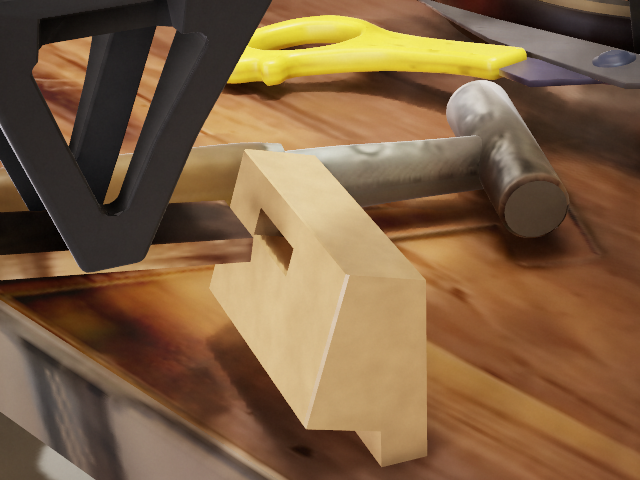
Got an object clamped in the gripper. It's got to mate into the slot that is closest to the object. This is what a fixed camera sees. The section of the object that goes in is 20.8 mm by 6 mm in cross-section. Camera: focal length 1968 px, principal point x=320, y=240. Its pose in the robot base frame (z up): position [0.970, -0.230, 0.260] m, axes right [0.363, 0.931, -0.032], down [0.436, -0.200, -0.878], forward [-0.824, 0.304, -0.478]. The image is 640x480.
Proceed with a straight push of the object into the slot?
Not yet. Swing the object's back end 7° up in the image, pivoting on its leading end. Move the object 2 mm down in the image and 1 mm closer to the camera. Then guide it straight in.
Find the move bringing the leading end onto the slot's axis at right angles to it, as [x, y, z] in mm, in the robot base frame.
[1.5, -0.4, -1.4]
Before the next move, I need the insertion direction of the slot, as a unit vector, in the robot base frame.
[0.00, 0.96, -0.29]
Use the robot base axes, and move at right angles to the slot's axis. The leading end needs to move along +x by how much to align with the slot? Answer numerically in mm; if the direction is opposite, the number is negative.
2
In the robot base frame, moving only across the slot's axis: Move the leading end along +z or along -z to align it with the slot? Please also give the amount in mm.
1 mm -z
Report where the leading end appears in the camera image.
x=238, y=230
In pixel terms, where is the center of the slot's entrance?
x=273, y=241
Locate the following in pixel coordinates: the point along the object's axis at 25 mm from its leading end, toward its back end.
x=135, y=236
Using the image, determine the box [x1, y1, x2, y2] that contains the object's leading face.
[221, 200, 255, 261]
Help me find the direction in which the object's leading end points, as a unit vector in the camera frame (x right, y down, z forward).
[0.92, -0.06, 0.40]
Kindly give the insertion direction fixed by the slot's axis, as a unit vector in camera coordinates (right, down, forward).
[0.90, 0.07, 0.43]
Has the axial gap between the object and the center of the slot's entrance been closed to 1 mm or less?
no
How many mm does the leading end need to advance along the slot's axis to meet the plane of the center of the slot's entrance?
9 mm
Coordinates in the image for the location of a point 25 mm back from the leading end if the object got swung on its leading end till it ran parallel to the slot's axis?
x=136, y=222
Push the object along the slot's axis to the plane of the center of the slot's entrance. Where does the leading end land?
x=272, y=233
